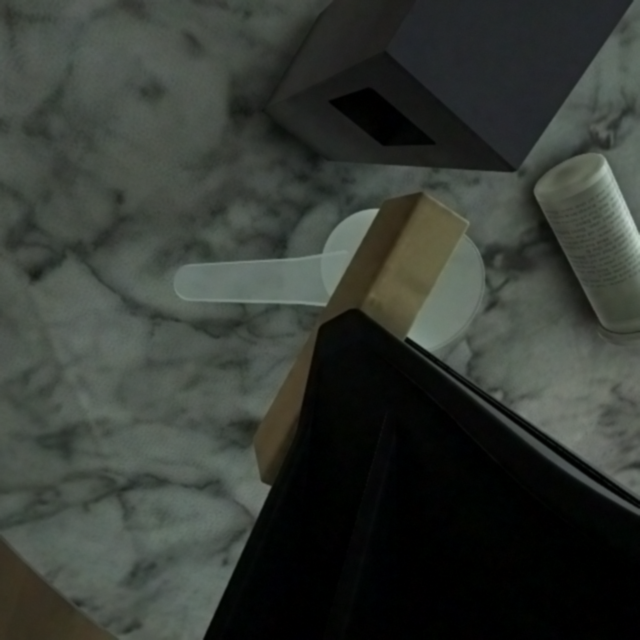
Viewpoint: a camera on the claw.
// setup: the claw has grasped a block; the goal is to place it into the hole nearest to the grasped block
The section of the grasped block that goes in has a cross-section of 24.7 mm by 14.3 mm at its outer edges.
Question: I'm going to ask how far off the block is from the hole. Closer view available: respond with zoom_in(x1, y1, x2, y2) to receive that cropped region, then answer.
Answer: zoom_in(250, 40, 590, 380)
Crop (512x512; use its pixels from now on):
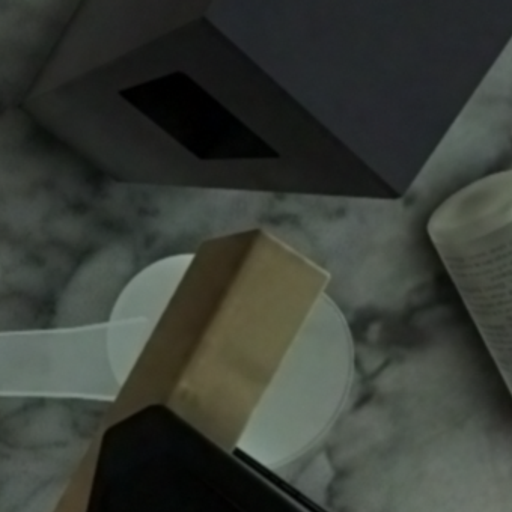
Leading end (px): (263, 255)
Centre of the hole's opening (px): (192, 121)
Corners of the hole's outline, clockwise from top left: (116, 92), (181, 70), (283, 157), (200, 159)
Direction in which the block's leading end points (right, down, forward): [0.48, -0.87, -0.04]
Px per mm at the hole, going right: 7.1
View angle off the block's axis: 76°
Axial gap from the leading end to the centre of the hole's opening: 7.2 mm
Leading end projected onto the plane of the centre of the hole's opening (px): (288, 217)
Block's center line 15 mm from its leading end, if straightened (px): (212, 332)
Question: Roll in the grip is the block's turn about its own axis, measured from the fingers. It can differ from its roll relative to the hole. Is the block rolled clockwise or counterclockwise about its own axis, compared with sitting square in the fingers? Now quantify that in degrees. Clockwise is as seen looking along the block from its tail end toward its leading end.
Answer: 18° counterclockwise
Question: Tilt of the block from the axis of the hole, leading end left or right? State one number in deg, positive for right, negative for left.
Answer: -4
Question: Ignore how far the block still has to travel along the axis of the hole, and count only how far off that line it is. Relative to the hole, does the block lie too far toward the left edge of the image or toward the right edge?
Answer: It lies too far toward the right edge.
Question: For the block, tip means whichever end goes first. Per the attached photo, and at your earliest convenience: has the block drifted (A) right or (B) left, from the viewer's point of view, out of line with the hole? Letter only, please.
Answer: A
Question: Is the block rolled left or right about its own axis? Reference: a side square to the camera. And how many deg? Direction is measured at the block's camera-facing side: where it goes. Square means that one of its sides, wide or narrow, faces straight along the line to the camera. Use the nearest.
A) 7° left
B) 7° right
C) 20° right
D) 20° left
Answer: C
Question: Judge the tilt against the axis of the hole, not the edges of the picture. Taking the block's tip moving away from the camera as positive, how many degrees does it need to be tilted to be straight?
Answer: -5°
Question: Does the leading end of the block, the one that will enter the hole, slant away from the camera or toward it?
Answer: away
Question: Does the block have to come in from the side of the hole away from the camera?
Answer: Yes
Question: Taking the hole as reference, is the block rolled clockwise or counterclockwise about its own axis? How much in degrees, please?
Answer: 8° counterclockwise
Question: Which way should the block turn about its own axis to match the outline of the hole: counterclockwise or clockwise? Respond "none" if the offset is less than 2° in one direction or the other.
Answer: Clockwise
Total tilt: 6°
